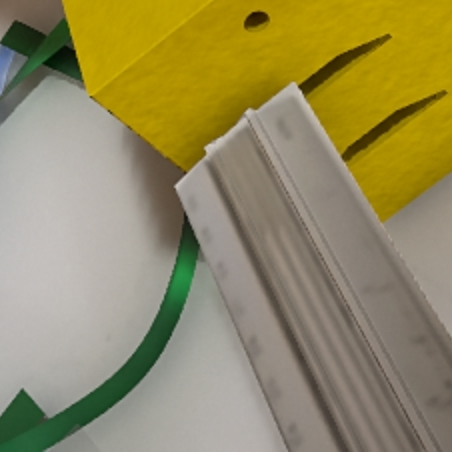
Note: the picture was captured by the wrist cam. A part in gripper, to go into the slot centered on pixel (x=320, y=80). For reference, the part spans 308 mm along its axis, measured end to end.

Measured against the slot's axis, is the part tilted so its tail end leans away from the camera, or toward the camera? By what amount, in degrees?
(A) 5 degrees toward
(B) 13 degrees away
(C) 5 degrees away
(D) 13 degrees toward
A
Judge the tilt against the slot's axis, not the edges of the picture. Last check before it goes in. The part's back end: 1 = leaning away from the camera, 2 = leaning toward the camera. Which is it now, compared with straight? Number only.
2
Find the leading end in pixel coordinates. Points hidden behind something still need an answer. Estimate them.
(231, 132)
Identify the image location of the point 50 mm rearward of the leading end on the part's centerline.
(322, 309)
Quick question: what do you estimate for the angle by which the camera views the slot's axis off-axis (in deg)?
45 degrees
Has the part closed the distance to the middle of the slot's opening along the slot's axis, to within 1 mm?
No
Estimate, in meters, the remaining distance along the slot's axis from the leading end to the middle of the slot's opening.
0.006 m
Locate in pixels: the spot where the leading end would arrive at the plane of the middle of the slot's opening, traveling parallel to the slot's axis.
(224, 113)
